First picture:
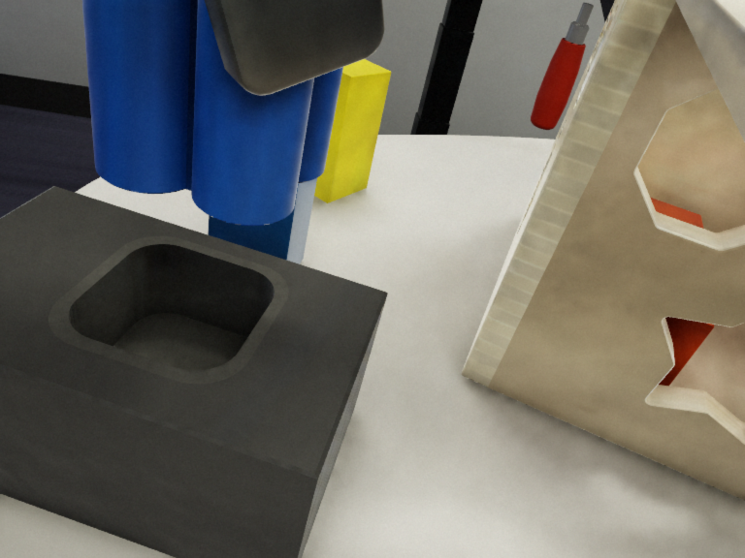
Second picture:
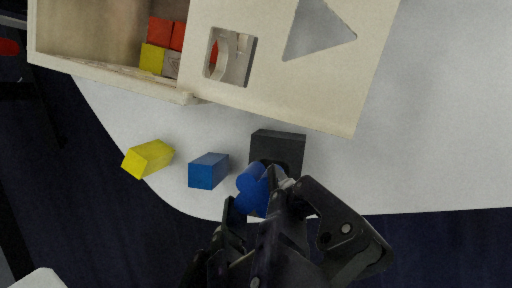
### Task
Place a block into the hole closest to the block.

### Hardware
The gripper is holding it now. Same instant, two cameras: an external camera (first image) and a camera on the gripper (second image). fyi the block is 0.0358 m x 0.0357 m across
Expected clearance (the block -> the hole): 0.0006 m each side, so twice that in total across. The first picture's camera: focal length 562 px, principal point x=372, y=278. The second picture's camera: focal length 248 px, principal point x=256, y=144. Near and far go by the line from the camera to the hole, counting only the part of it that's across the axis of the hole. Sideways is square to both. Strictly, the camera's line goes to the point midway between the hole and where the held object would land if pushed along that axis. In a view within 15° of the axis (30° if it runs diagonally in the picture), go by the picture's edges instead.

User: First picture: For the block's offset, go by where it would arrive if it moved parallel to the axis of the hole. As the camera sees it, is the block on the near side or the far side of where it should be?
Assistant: the near side
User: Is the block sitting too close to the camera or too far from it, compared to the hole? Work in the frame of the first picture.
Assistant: Too close
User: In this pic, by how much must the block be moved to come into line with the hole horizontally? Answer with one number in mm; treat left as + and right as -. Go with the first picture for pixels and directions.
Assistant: +7.2 mm
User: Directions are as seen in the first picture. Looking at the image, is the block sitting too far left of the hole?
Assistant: No
